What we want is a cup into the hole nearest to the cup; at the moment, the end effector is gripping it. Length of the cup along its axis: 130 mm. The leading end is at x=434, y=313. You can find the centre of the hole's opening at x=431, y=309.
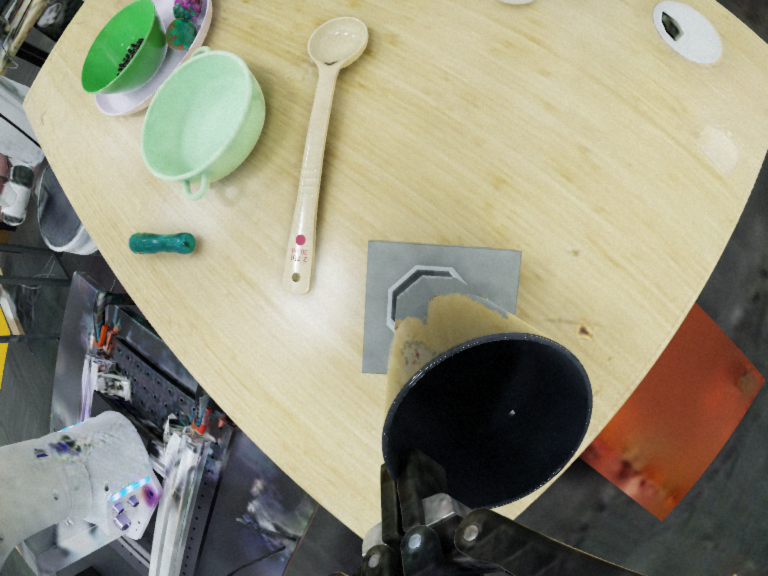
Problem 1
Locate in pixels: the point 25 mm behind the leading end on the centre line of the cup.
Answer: x=441, y=327
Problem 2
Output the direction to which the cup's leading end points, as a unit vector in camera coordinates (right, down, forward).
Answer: [-0.05, -0.27, 0.96]
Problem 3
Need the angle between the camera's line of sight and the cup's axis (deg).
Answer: 22
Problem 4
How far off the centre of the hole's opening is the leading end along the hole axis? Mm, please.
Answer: Can't tell exactly when looking along the axis: about 4 to 31 mm. A side view would help.
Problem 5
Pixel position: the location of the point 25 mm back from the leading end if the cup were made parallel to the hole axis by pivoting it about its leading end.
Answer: x=439, y=323
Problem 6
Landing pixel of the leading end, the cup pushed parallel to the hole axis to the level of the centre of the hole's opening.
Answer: x=431, y=309
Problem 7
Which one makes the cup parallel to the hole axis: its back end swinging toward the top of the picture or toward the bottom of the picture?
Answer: up
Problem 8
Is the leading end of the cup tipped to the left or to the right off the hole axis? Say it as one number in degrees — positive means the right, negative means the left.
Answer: -3
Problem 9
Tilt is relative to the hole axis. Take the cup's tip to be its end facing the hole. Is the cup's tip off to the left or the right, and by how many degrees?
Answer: The left, 3°
